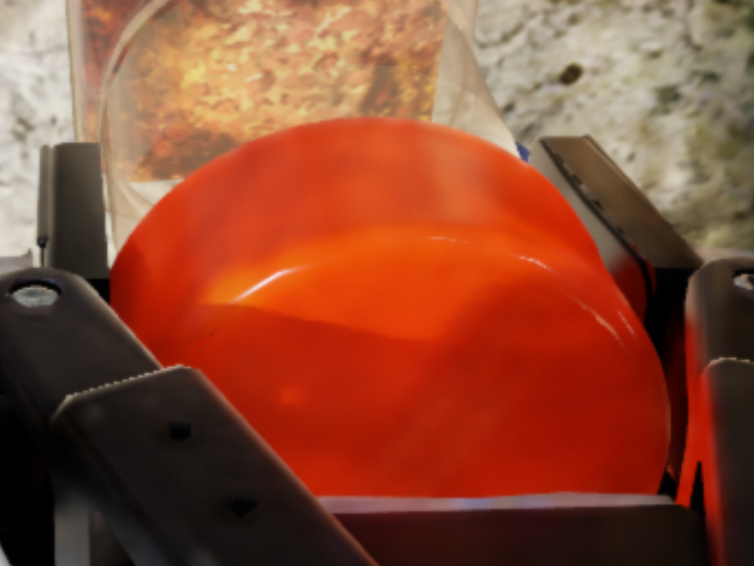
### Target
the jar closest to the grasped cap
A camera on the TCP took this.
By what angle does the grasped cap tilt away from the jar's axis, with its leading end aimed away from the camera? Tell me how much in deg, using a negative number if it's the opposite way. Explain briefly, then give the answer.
Leading end at (346, 340)
20 mm back along its center line: (384, 463)
If it were straight, that would be at (390, 496)
The difference has a component of 27.5 px towards the camera
At about 5.64 px/mm, that's 27.5 / 5.64 = 4.9 mm
Its back end leans asin(4.9 / 20) = 14° that way, so its leading end points away from the camera
=> 14

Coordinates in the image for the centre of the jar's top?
(320, 228)

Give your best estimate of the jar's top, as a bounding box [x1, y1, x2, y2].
[114, 65, 526, 362]

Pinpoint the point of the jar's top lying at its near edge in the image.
(276, 74)

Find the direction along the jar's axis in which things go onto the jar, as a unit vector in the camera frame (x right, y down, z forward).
[-0.08, -0.63, 0.77]

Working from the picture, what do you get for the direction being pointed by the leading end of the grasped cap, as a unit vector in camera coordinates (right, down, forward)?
[-0.02, -0.43, 0.90]

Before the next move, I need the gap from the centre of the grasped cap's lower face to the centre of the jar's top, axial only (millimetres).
17.6 mm

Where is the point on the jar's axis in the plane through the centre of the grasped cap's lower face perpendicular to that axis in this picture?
(352, 340)

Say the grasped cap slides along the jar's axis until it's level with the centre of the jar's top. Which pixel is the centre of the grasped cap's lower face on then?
(314, 228)
